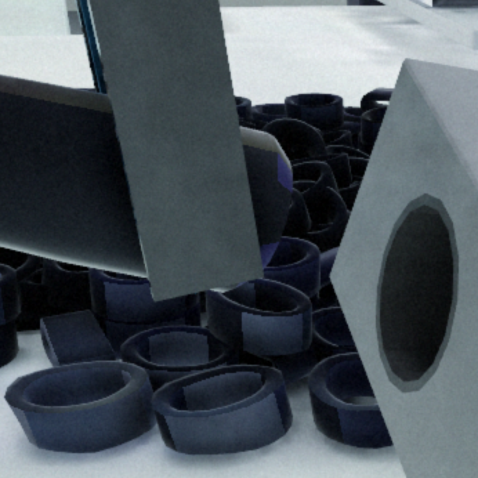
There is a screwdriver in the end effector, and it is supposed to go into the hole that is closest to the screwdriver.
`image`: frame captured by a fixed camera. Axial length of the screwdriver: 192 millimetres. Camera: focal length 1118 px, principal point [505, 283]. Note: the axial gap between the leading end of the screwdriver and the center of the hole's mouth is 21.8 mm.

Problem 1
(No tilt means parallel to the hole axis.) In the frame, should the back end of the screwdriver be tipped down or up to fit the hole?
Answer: down

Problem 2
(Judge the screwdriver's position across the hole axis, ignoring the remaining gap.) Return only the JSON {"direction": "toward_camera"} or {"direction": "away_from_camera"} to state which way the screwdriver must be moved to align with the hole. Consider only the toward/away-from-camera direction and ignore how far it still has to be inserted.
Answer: {"direction": "toward_camera"}

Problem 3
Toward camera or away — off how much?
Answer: 13.6 mm away from the camera.

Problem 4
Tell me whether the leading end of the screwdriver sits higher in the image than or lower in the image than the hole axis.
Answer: Higher

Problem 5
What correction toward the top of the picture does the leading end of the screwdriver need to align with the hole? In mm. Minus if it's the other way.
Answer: -11.4

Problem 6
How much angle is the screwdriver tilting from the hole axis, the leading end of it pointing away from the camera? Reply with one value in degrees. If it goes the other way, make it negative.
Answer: +2

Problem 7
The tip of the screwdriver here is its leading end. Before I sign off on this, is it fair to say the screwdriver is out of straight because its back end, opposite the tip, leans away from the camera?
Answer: No
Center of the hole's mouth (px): [414, 293]
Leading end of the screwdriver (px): [270, 216]
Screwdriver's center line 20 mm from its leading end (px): [154, 189]
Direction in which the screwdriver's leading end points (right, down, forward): [0.84, 0.18, 0.52]
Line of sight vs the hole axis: 65°
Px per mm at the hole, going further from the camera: 2.5
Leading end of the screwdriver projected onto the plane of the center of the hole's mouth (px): [387, 226]
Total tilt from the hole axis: 7°
